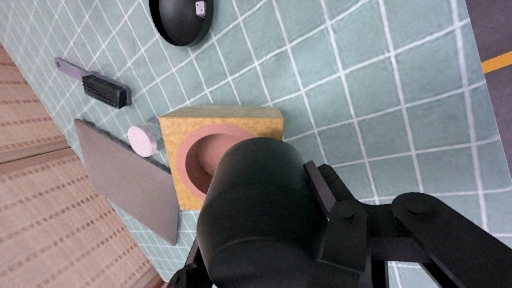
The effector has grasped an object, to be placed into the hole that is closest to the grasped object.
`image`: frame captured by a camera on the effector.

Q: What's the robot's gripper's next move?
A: Shift the object 35 mm left and 15 mm away from the camera. Then slide it straight in.
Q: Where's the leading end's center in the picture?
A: (262,181)
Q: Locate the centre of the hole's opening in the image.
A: (224,169)
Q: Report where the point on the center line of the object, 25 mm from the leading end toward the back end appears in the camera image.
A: (262,203)
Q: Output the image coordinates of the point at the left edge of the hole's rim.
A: (185,163)
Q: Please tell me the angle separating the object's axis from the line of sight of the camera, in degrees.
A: 36.1
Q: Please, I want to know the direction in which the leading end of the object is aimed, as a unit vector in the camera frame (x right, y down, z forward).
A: [0.04, -0.39, 0.92]
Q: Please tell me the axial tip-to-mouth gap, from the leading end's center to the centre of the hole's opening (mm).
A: 28
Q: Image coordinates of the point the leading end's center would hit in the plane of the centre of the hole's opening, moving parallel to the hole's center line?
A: (261,163)
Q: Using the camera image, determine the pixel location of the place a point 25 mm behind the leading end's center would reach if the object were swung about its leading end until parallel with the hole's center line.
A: (262,203)
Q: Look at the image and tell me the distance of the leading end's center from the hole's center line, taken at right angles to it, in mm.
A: 38
